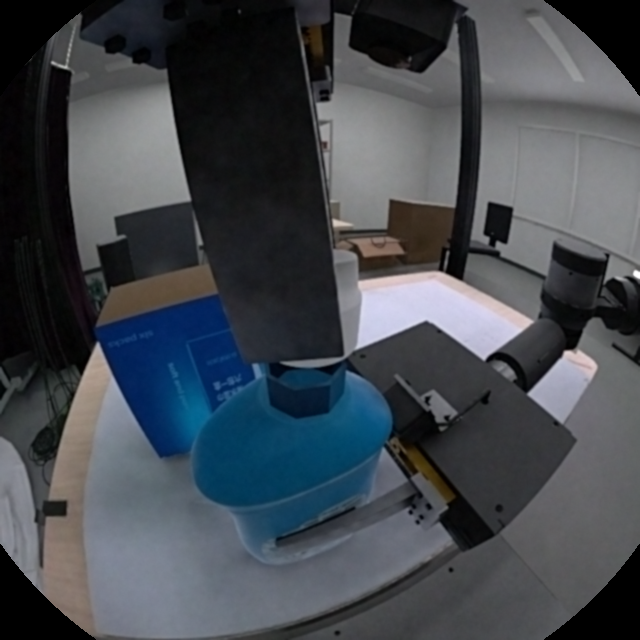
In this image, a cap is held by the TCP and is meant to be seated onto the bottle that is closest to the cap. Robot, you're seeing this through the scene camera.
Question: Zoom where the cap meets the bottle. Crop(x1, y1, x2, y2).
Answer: crop(260, 280, 400, 420)
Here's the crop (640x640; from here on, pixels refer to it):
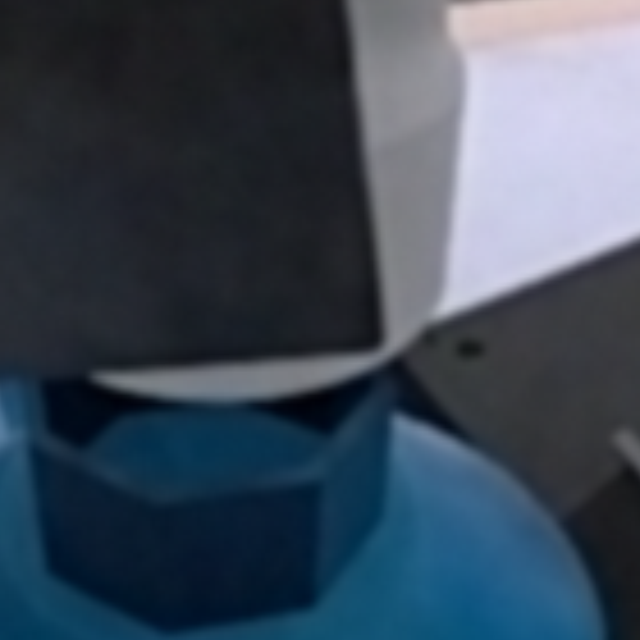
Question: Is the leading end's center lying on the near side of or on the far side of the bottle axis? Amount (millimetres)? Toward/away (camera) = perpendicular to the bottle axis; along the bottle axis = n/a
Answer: Far side, 7.2 mm
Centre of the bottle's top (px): [200, 369]
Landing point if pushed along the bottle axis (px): [226, 307]
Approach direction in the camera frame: [-0.01, 0.87, 0.49]
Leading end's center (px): [225, 258]
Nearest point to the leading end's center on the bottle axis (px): [198, 318]
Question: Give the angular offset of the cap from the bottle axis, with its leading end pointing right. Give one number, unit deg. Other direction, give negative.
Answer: 1
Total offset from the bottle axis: 7.5 mm
